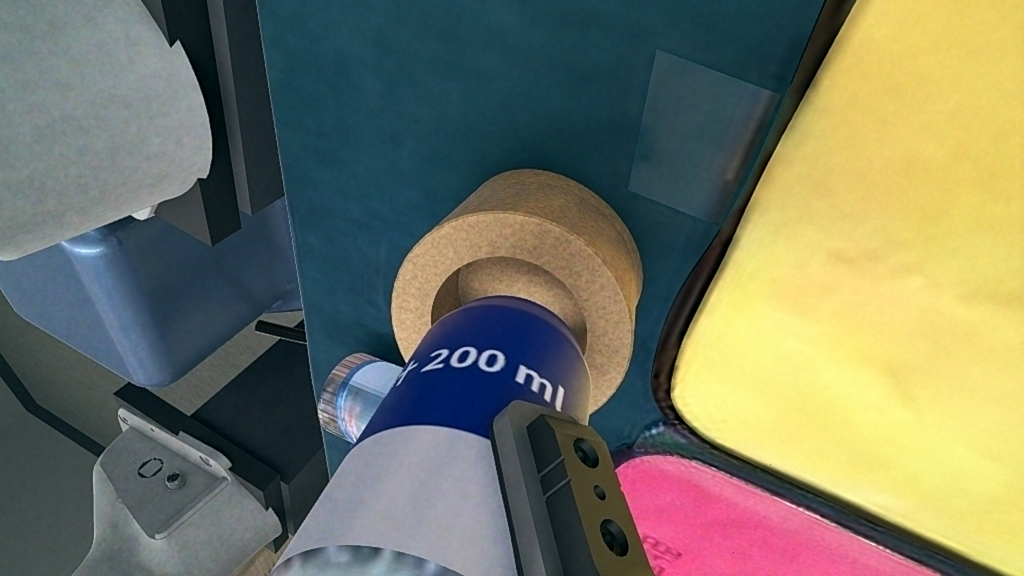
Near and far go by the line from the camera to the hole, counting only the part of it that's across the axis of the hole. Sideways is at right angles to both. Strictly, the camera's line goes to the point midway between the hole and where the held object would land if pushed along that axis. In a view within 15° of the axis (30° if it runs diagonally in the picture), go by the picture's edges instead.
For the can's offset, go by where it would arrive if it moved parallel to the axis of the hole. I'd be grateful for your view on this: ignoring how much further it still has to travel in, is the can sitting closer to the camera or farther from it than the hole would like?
farther

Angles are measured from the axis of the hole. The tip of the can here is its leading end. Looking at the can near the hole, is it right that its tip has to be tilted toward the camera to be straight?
No

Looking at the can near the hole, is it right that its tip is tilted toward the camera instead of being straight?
Yes

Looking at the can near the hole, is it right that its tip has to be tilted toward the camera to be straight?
No

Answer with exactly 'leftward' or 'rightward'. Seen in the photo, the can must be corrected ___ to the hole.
leftward

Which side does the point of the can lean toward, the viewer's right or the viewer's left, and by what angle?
The viewer's left, 2°
